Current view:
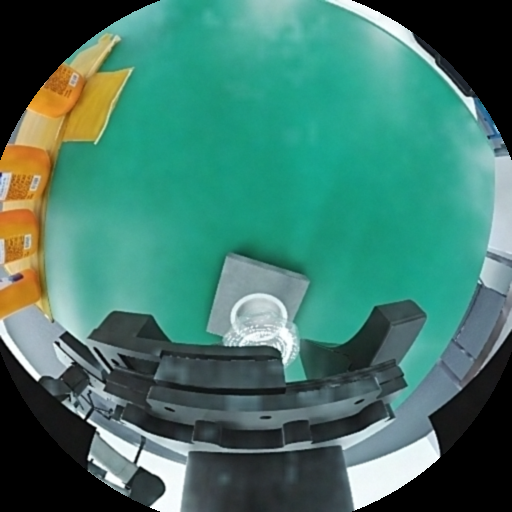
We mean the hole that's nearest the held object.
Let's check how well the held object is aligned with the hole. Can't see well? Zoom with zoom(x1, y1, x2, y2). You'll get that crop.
zoom(220, 260, 320, 360)
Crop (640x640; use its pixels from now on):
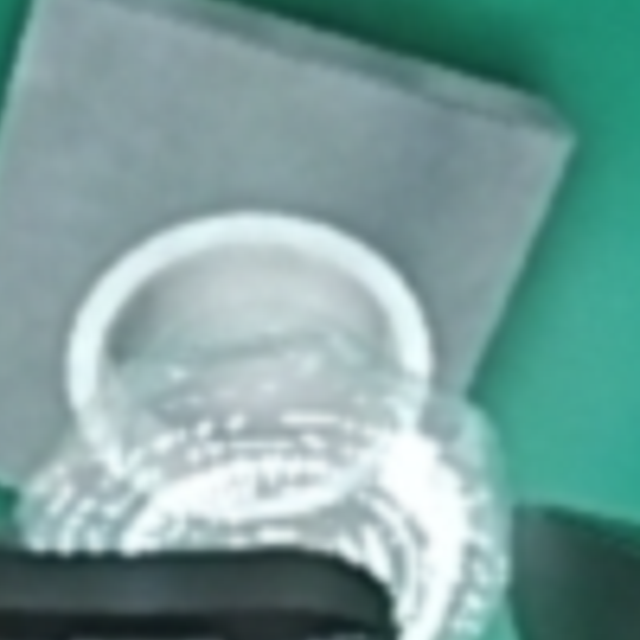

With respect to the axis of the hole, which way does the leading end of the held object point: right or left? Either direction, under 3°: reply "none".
none

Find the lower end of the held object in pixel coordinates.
[259, 411]

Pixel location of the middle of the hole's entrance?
[249, 378]

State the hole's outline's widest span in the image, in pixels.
305 px

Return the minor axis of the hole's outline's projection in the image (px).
256 px

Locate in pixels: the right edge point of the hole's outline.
[402, 366]

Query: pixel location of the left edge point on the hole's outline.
[97, 387]

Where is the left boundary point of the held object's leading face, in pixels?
[126, 418]

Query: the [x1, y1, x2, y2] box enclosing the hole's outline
[96, 242, 401, 499]

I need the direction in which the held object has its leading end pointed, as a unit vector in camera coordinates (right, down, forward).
[-0.02, -0.21, 0.98]

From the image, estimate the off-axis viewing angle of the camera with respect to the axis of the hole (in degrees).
31°

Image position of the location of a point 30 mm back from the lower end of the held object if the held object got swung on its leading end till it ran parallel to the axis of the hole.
[268, 528]

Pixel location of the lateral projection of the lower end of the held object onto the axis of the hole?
[251, 399]

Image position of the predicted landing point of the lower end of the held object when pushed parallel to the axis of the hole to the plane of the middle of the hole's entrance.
[258, 389]
